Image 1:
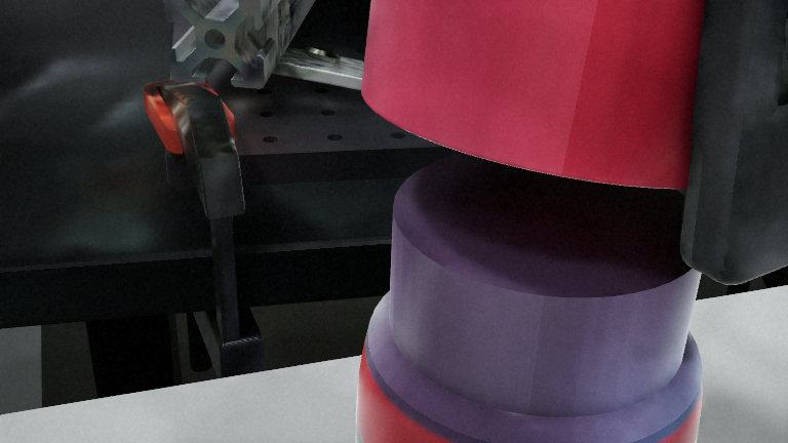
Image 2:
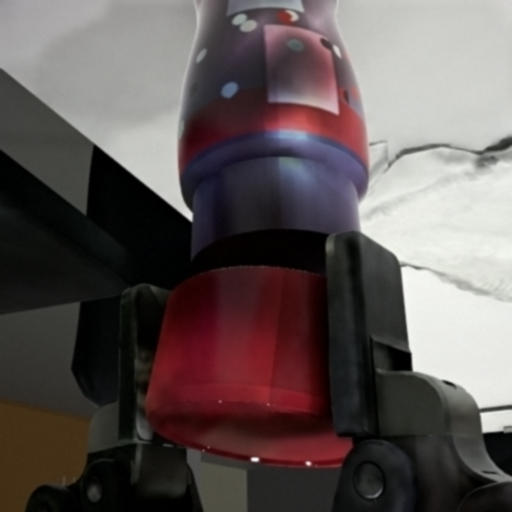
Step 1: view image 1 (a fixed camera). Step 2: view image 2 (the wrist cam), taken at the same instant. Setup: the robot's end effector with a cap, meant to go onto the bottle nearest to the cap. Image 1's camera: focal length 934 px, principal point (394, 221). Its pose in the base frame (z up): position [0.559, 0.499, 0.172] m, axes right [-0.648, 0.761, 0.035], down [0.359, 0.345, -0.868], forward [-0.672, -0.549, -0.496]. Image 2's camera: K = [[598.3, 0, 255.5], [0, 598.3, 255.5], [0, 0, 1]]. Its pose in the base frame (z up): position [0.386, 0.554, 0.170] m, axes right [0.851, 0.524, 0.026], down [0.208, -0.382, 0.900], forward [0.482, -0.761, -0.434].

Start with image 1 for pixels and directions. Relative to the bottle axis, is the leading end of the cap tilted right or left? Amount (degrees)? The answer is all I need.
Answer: 4 deg left
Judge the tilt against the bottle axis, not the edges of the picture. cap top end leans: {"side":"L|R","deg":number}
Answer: {"side":"R","deg":4}
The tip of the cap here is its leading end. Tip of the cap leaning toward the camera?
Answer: Yes
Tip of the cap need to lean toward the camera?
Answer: No
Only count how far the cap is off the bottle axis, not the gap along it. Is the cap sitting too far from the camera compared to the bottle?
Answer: Yes
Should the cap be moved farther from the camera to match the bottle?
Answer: No
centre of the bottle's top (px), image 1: (548, 210)
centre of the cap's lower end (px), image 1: (559, 119)
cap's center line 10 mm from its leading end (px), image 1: (575, 42)
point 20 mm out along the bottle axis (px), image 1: (566, 70)
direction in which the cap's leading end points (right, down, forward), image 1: [-0.13, 0.92, 0.36]
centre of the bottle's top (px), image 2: (277, 270)
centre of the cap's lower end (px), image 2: (275, 321)
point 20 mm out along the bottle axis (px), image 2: (281, 350)
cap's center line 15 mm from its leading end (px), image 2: (267, 383)
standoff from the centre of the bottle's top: 13 mm
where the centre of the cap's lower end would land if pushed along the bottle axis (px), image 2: (273, 270)
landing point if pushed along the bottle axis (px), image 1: (548, 206)
